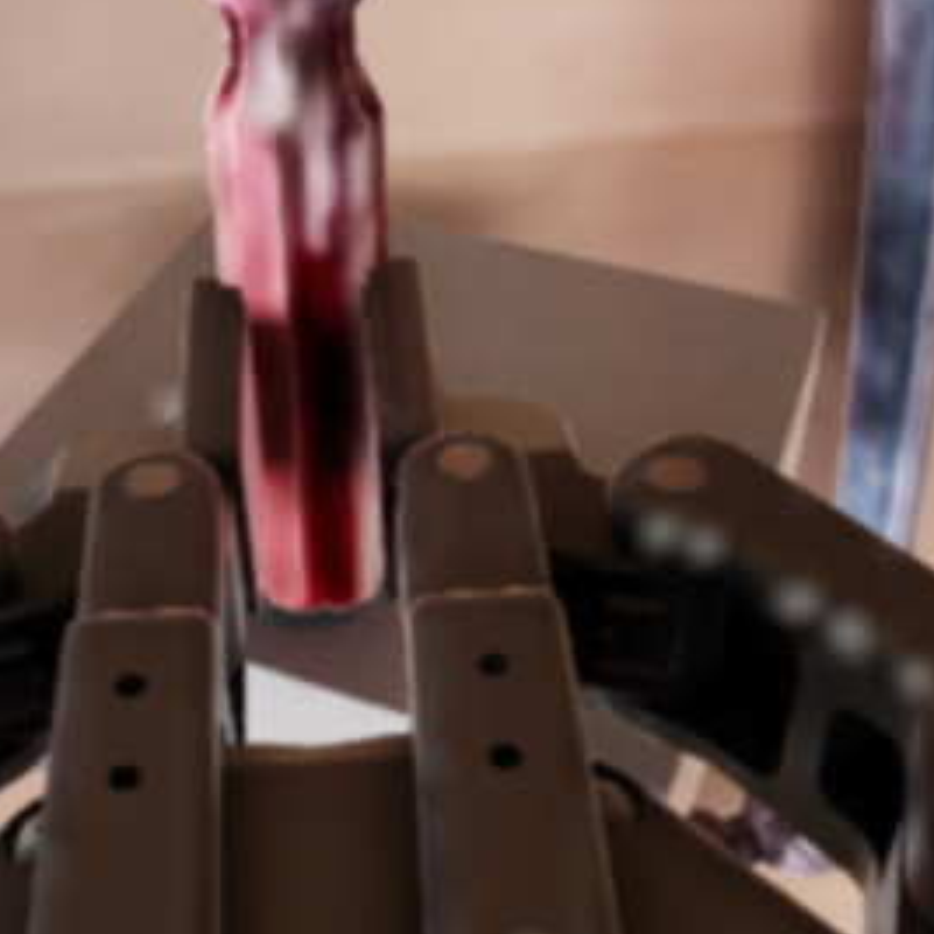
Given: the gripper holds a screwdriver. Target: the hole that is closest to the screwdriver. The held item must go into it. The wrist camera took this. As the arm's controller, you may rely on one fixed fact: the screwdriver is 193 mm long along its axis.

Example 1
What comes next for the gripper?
Swing the screwdriver's tail end 11.0° nearer to the camera, pivoting on its leading end. Shift the screwdriver 1.7 mm to the left and 5.4 mm further from the camera. Then push it straight in.
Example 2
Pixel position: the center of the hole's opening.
[306, 567]
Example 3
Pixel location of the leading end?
[320, 580]
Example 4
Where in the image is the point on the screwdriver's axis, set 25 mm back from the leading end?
[310, 414]
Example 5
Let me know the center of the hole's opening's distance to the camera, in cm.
20.0 cm
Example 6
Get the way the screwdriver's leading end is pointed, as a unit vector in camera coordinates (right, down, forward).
[0.07, 0.92, 0.39]
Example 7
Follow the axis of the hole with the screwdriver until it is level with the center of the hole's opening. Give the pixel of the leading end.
[321, 595]
